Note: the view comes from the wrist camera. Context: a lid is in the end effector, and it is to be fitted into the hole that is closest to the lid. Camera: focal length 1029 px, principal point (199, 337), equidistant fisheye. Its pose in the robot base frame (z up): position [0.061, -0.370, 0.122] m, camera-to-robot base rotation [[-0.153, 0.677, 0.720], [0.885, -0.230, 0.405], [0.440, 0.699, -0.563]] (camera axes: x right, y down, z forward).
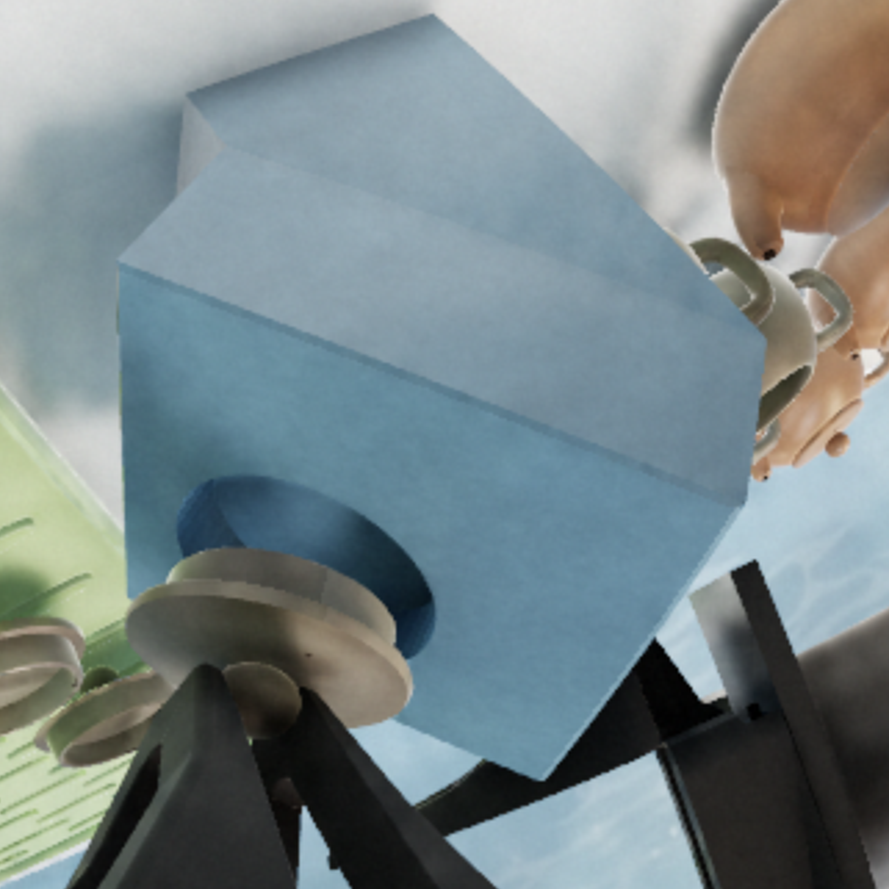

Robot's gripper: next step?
Tilt the lid's back end 12.2 deg left and 3.7 deg towards the camera, pivoting on its leading end. Then slide it straight in.
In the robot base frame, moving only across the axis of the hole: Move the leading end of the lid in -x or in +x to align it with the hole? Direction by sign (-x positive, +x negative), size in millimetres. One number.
-0.4
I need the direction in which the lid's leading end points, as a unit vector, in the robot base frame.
[-0.08, 0.68, -0.73]
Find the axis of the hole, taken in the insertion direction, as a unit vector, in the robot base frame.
[-0.01, 0.82, -0.58]
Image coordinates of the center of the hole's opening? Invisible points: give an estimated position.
(301, 579)
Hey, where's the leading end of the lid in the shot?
(281, 609)
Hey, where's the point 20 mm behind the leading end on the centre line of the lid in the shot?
(246, 725)
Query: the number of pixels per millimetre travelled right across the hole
6.3
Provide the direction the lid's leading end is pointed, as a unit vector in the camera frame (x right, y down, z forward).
[0.29, -0.72, 0.63]
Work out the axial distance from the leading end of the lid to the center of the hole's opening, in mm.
6.9 mm
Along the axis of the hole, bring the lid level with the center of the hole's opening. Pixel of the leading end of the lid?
(300, 577)
